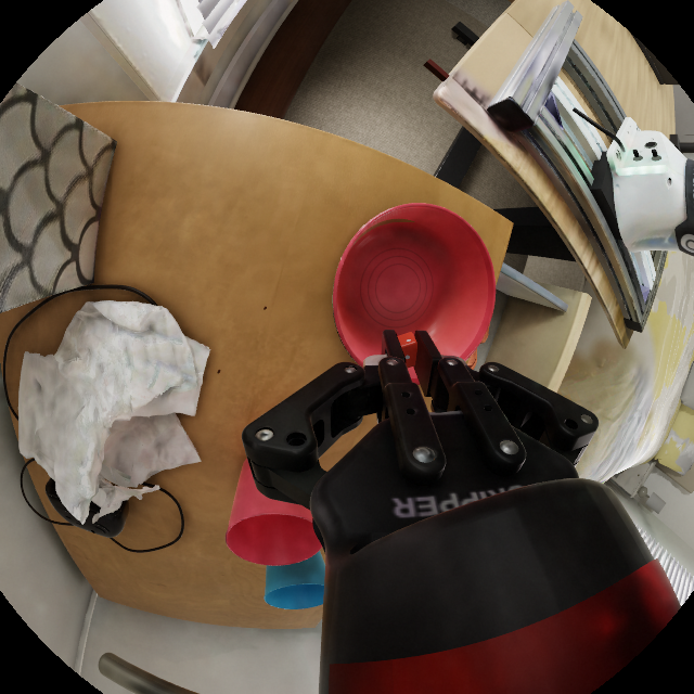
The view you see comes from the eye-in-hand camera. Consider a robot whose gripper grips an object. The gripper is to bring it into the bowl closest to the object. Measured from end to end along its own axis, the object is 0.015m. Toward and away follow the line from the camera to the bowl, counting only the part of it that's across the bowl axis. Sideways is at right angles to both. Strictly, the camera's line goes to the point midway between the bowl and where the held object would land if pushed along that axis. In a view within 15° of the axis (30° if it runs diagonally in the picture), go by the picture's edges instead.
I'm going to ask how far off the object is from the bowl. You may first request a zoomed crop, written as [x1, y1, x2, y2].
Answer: [220, 120, 610, 510]
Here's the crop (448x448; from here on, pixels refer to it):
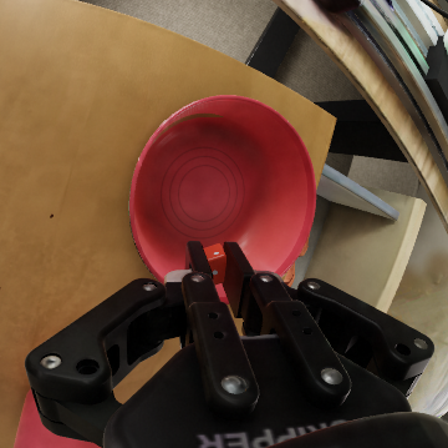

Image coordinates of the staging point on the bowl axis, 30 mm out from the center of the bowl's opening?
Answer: (265, 216)

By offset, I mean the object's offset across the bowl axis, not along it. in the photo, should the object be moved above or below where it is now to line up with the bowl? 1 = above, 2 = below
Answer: 1

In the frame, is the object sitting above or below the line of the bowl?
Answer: Below

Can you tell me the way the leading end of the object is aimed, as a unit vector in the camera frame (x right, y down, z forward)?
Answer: [0.01, -0.43, 0.90]

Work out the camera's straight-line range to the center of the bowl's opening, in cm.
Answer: 18.9 cm

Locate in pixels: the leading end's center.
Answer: (210, 259)

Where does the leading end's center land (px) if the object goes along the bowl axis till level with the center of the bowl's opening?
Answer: (202, 252)

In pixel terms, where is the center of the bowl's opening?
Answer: (236, 204)

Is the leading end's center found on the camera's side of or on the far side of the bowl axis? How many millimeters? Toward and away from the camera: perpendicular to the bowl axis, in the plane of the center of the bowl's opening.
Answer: 4.8 mm to the camera's side

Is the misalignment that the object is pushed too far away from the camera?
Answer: No

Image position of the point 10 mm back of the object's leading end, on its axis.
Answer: (213, 267)

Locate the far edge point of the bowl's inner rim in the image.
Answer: (301, 247)

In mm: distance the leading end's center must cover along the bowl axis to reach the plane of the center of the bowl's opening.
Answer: 11.1 mm

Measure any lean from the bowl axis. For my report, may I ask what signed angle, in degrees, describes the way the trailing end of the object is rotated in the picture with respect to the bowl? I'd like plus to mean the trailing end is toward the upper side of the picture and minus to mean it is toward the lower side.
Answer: -12°

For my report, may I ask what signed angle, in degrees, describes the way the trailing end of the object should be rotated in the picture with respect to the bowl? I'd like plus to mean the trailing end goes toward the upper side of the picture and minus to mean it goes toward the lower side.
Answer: +12°

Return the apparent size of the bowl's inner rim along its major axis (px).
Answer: 204

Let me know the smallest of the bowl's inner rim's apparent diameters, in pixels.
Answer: 178

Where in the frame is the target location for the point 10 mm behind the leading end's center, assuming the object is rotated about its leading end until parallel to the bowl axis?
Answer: (218, 265)
